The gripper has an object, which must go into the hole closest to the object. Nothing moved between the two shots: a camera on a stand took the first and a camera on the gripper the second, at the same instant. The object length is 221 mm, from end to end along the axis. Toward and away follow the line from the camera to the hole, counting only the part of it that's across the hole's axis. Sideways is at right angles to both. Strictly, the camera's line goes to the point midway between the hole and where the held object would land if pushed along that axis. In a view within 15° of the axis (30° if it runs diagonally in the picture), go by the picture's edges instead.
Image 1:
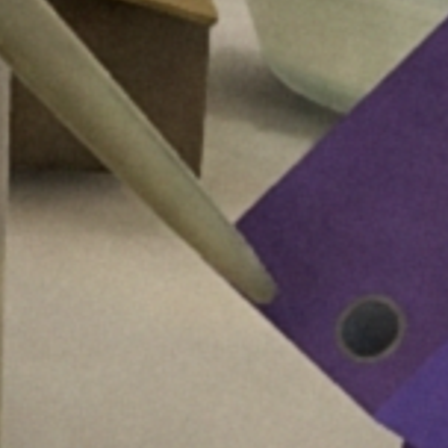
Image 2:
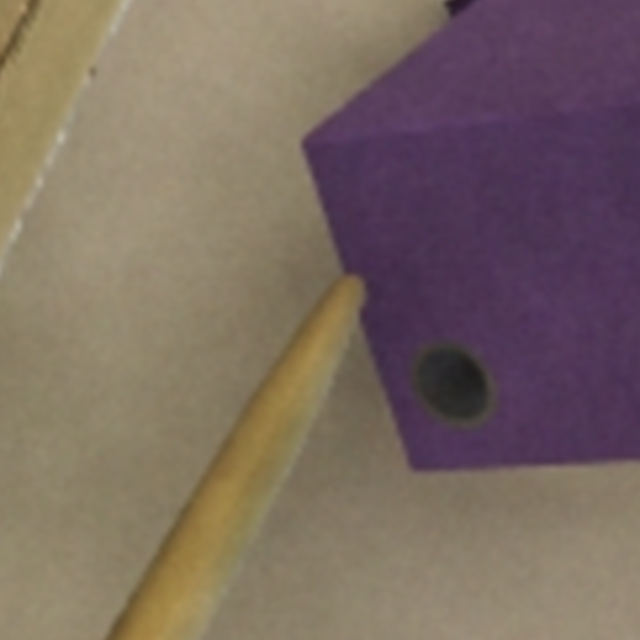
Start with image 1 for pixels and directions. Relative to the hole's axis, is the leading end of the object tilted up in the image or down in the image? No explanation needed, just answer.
Down
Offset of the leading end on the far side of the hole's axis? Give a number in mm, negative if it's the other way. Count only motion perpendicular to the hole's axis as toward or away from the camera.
9
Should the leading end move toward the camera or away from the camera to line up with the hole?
Toward
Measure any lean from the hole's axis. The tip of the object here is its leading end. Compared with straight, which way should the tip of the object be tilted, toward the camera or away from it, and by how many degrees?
Toward the camera, 9°
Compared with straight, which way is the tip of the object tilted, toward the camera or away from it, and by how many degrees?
Away from the camera, 9°
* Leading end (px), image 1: [265, 293]
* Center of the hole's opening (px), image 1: [370, 328]
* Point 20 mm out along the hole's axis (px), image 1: [230, 223]
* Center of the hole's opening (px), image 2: [453, 385]
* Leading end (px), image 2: [352, 285]
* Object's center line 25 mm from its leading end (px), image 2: [220, 521]
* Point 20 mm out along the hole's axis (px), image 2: [304, 538]
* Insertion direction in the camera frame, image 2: [0.44, -0.42, 0.79]
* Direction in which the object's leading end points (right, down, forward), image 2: [0.27, -0.53, 0.80]
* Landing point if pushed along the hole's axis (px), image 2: [366, 272]
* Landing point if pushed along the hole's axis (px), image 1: [278, 302]
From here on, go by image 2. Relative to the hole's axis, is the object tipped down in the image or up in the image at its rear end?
Down
